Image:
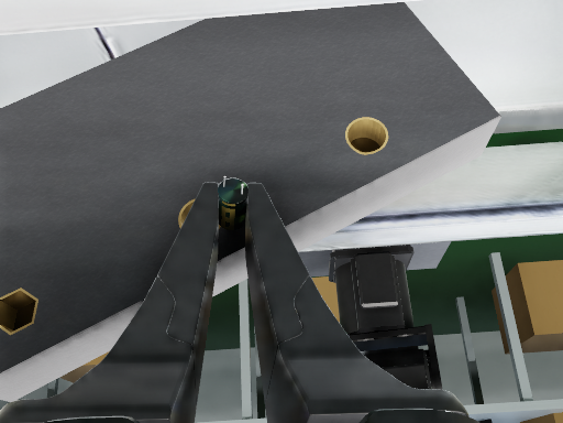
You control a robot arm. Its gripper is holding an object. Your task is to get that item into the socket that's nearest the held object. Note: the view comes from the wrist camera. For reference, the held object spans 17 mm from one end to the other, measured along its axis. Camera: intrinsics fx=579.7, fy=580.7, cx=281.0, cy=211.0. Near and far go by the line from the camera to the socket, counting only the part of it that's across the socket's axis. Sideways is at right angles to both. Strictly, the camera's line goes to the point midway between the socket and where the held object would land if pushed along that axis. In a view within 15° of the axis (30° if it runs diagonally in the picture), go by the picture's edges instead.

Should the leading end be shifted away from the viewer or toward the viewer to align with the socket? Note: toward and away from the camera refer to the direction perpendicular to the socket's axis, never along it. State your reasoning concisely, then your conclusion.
Leading end at (231, 218), socket at (200, 218)
Gap along the axis ≈ 4.2 mm
Pushed straight in, it lands at (233, 224)
Its miss has a component of 17.0 px toward the viewer
Scale that way ≈ 3.19 px/mm
Offset = 17.0 / 3.19 = 5.3 mm
Final answer: Away
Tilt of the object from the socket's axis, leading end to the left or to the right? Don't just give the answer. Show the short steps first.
Leading end at (231, 218)
10 mm back along its center line: (232, 197)
If it were straight, that would be at (226, 203)
The difference has a component of 7.5 px to the right
At about 3.83 px/mm, that's 7.5 / 3.83 = 2.0 mm
Its back end leans asin(2.0 / 10) = 12° that way, so its leading end points to the left
Final answer: Left
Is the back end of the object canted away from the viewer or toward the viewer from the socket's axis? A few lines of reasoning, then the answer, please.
Leading end at (231, 218)
10 mm back along its center line: (232, 197)
If it were straight, that would be at (226, 203)
The difference has a component of 4.0 px away from the viewer
At about 3.42 px/mm, that's 4.0 / 3.42 = 1.2 mm
Its back end leans asin(1.2 / 10) = 7° that way, so its leading end points toward the viewer
Final answer: Away
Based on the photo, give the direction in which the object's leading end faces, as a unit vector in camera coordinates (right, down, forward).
[-0.10, 0.57, 0.82]
